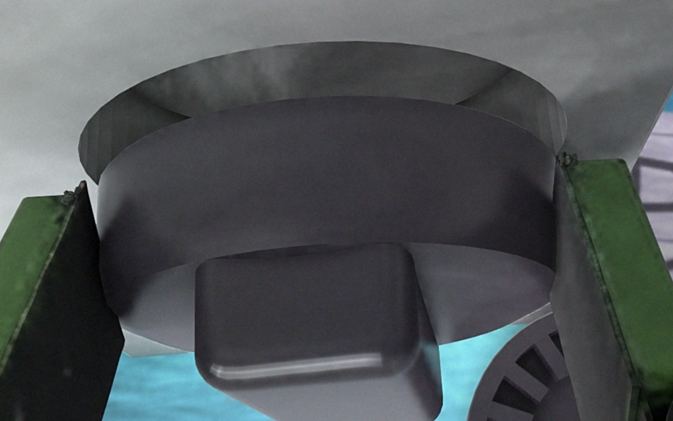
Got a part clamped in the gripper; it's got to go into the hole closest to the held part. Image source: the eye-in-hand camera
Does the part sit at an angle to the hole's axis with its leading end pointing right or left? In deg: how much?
right, 1°

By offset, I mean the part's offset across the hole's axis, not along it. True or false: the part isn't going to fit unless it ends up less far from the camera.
True

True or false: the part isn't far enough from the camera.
False

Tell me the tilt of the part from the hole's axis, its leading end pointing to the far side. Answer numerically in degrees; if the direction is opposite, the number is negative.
-1

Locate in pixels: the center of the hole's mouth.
(328,158)

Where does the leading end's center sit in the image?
(331,190)

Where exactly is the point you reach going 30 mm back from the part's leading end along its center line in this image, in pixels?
(342,412)

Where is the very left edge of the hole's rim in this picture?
(85,172)

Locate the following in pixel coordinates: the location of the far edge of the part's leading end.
(335,253)

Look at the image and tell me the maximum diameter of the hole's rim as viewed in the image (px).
488 px

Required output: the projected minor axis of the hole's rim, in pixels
190 px

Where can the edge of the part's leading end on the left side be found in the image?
(104,202)

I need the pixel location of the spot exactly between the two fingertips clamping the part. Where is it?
(330,230)

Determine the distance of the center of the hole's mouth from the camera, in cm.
12.9 cm

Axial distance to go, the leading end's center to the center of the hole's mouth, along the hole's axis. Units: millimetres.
2 mm

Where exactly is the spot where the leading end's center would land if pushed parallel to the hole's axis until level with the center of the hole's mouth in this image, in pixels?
(331,178)

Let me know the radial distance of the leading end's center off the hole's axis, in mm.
7 mm
